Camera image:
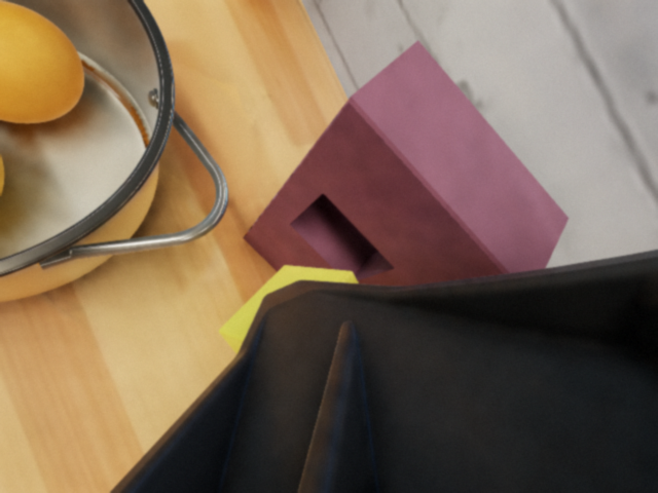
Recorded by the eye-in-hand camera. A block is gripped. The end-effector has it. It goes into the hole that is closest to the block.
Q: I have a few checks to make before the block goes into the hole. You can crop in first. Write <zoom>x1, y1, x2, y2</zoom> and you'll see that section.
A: <zoom>220, 90, 550, 420</zoom>
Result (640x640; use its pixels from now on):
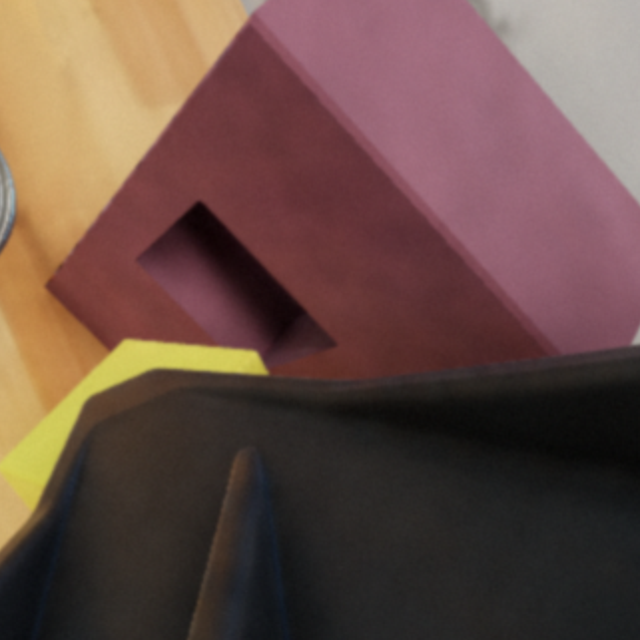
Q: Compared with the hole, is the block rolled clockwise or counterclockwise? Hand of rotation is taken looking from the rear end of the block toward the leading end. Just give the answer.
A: clockwise
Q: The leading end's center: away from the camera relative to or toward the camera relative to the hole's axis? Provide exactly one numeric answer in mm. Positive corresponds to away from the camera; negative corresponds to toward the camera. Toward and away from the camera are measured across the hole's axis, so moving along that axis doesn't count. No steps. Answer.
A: -7.6
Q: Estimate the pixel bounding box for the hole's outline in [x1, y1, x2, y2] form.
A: [135, 199, 339, 375]
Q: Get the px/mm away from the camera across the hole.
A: 2.7
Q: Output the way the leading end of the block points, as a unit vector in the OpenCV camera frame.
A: [0.58, -0.61, 0.54]
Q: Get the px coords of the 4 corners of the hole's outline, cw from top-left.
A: (135, 260), (199, 199), (339, 345), (248, 375)
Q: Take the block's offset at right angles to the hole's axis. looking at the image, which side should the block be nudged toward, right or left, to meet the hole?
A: left
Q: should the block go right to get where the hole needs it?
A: no
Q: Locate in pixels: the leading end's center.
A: (226, 414)
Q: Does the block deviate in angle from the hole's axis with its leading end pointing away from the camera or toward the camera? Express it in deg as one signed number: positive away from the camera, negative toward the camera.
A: 6
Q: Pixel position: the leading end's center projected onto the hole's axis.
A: (157, 377)
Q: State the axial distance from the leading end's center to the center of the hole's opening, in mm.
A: 19.9
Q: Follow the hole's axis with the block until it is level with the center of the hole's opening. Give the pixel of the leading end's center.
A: (295, 328)
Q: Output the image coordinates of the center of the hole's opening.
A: (227, 298)
